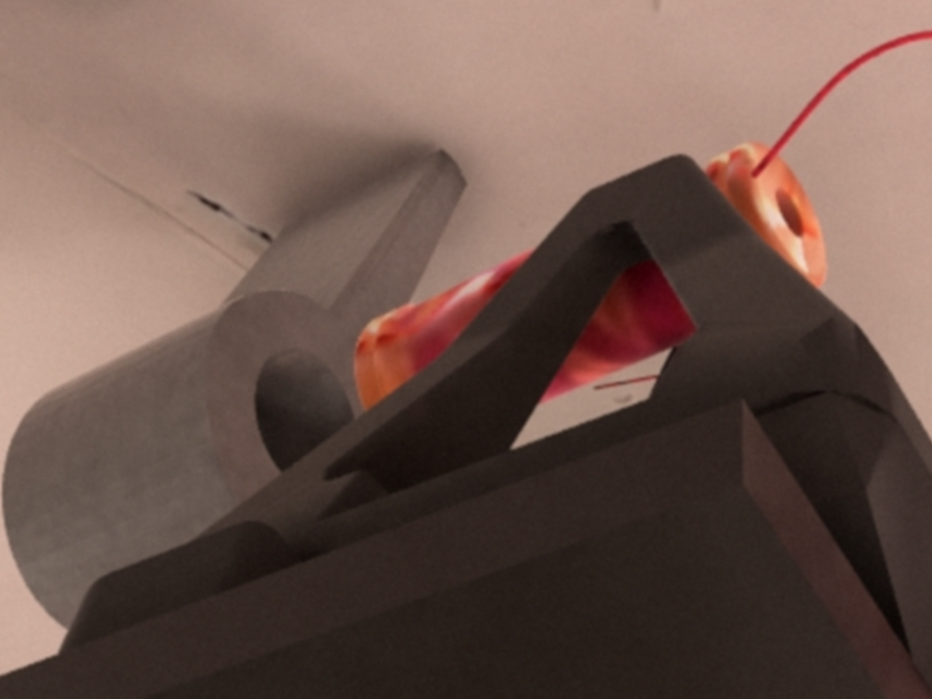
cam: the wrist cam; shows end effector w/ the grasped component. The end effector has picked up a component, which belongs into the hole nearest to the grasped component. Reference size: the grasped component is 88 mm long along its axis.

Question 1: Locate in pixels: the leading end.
(397, 389)

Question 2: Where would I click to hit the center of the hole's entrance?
(308, 421)

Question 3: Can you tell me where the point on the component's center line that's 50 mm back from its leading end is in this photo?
(721, 242)

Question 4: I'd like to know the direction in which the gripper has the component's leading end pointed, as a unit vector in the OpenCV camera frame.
[-0.82, 0.44, 0.36]

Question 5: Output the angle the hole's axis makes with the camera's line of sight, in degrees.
52°

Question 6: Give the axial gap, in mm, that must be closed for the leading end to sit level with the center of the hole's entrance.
18 mm

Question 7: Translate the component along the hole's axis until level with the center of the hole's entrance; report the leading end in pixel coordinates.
(294, 434)

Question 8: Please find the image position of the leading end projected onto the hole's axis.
(410, 376)

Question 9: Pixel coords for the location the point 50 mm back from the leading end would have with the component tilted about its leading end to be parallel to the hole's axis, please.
(721, 247)

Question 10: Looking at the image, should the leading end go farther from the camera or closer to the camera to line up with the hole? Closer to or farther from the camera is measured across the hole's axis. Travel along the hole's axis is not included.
Farther

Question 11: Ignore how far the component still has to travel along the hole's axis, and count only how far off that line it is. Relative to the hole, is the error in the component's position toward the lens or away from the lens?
Toward the lens
